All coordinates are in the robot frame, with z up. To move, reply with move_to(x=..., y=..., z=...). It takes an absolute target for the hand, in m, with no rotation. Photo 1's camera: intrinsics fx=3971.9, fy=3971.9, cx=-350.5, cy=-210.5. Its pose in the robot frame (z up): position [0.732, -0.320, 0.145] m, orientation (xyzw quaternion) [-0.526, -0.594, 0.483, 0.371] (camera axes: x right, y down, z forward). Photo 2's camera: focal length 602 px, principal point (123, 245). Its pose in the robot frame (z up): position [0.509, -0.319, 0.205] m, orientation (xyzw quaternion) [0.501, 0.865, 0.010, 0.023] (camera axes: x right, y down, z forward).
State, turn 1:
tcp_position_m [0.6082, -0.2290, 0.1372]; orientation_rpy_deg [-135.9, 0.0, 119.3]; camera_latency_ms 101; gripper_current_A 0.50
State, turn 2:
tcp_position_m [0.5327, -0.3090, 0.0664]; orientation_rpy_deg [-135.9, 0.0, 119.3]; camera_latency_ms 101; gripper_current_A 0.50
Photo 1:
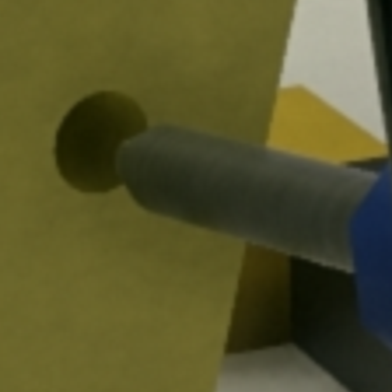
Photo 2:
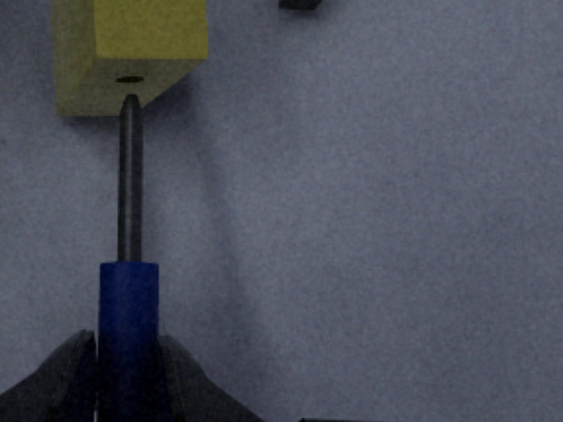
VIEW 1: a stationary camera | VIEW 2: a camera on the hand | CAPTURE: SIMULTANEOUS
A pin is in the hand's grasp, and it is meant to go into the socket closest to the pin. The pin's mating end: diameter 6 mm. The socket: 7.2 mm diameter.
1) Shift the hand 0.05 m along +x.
move_to(x=0.5827, y=-0.3090, z=0.0664)
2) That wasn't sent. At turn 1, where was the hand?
[0.6082, -0.2290, 0.1372]
